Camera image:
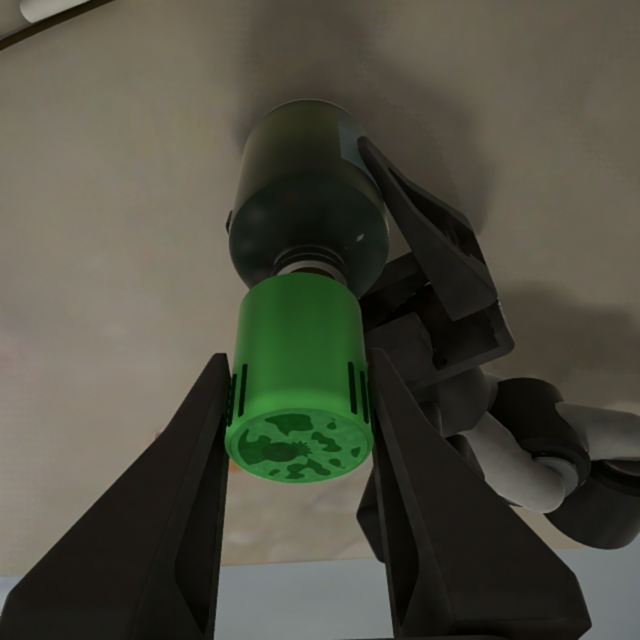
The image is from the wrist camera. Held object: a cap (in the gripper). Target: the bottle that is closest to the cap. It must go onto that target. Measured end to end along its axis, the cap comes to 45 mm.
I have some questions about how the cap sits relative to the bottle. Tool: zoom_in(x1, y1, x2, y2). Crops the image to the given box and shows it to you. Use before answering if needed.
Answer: zoom_in(120, 170, 470, 520)
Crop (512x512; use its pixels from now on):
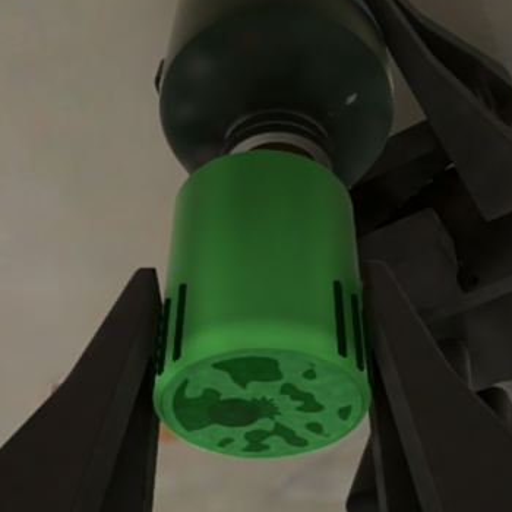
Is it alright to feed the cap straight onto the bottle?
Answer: No. Tilt the cap's back end 5.1 degrees toward the camera, pivoting on its leading end. Shift the cap 0.3 cm right and 0.9 cm away from the camera. Then push it straight on.
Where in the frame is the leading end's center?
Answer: [263, 215]
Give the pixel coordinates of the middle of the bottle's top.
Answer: [276, 179]
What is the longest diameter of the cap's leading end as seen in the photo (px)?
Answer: 179 px
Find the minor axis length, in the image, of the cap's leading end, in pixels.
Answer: 125 px
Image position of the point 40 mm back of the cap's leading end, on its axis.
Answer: [262, 381]
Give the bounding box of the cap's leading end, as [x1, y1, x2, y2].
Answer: [173, 148, 352, 273]
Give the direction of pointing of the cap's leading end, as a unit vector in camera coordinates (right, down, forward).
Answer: [-0.02, -0.72, 0.70]
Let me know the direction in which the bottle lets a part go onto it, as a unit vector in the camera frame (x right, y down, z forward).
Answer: [-0.02, -0.65, 0.76]
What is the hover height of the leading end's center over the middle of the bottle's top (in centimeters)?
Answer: 2.3 cm
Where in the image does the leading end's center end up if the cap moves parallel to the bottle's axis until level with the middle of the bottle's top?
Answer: [264, 148]
